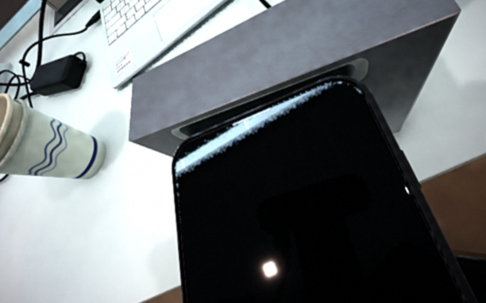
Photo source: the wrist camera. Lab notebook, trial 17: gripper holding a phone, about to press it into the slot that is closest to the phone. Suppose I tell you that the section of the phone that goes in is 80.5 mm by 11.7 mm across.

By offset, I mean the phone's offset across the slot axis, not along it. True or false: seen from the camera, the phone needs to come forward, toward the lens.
False

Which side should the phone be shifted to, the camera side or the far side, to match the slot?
The far side, 9 mm.

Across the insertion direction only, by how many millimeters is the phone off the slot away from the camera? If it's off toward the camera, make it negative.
-9 mm

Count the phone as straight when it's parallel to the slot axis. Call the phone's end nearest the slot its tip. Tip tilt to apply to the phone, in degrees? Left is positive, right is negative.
-4°

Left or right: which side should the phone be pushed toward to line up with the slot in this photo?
right

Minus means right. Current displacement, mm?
2 mm

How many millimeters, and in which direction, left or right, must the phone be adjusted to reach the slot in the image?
2 mm, right
